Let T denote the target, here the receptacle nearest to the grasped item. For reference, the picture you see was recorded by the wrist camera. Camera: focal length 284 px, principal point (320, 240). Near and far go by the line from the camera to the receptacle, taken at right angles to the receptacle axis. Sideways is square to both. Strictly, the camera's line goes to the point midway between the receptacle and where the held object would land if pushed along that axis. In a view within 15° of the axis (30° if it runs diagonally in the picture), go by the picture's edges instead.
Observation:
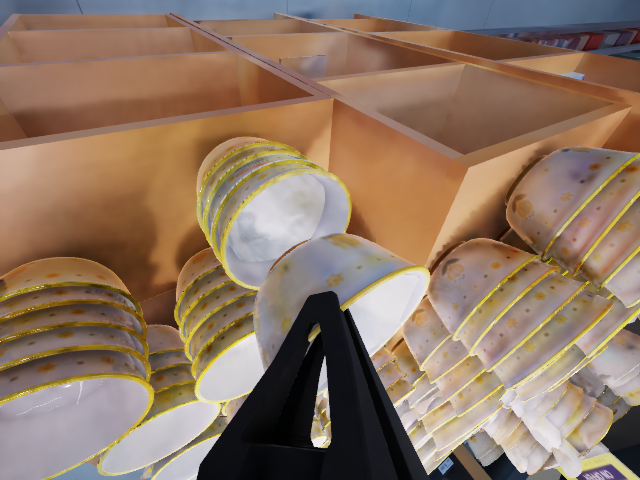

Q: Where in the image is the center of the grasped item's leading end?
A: (301, 269)
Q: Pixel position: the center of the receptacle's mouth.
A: (293, 236)
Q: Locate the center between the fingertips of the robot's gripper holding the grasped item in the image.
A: (326, 297)
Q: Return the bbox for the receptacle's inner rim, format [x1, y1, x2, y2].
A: [226, 174, 348, 287]
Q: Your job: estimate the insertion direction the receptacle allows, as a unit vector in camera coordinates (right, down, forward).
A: [-0.54, -0.59, 0.60]
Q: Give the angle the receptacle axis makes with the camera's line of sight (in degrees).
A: 50 degrees
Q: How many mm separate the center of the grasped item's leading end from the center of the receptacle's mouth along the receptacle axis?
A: 34.1 mm
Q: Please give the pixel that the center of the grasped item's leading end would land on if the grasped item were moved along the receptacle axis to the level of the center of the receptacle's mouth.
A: (279, 242)
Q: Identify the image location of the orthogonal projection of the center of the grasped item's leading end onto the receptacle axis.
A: (315, 263)
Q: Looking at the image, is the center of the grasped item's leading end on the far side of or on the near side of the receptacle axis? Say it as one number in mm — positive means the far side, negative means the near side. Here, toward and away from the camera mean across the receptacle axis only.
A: -5.9
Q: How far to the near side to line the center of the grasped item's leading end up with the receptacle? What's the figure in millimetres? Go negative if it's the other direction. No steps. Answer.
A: -5.9
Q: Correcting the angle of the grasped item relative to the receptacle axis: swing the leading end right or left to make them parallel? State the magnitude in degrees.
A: right, 1 degree
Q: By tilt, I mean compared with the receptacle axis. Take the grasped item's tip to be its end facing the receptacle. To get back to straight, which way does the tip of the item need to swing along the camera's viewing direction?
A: Away from the camera
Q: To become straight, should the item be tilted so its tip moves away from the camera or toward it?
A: It should be tilted so its tip moves away from the camera.
